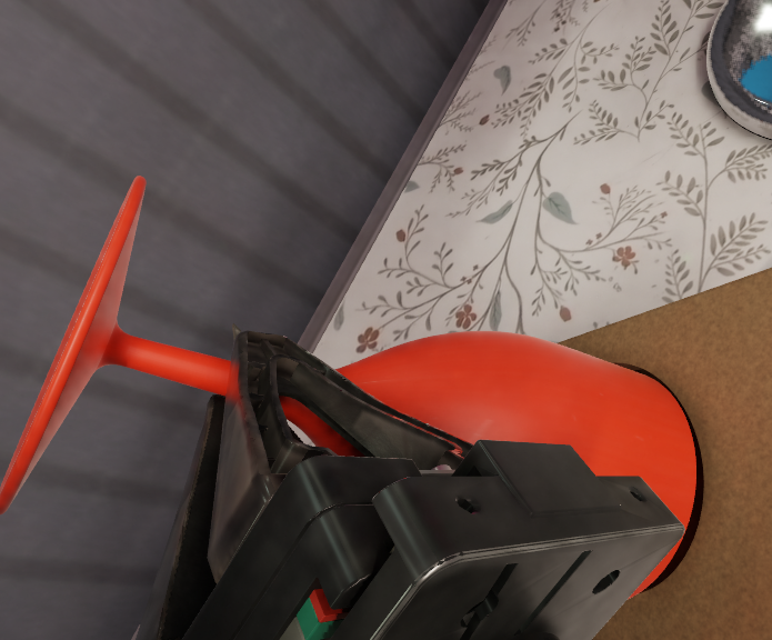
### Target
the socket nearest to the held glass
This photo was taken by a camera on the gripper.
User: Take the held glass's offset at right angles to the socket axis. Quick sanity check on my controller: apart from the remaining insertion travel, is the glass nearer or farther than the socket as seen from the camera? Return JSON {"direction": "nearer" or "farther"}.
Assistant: {"direction": "nearer"}

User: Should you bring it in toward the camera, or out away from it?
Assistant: Out away from it

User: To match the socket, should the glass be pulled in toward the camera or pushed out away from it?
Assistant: Pushed out

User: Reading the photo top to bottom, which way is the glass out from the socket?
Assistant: Toward the bottom

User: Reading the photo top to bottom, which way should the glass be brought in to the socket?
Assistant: Toward the top

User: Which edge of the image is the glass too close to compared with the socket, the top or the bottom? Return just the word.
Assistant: bottom

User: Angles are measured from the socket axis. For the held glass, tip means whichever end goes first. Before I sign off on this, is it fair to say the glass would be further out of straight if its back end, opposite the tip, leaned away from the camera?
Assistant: Yes

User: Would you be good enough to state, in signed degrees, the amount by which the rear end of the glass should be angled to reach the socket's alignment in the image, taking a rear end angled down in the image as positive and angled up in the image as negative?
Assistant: +10.6°
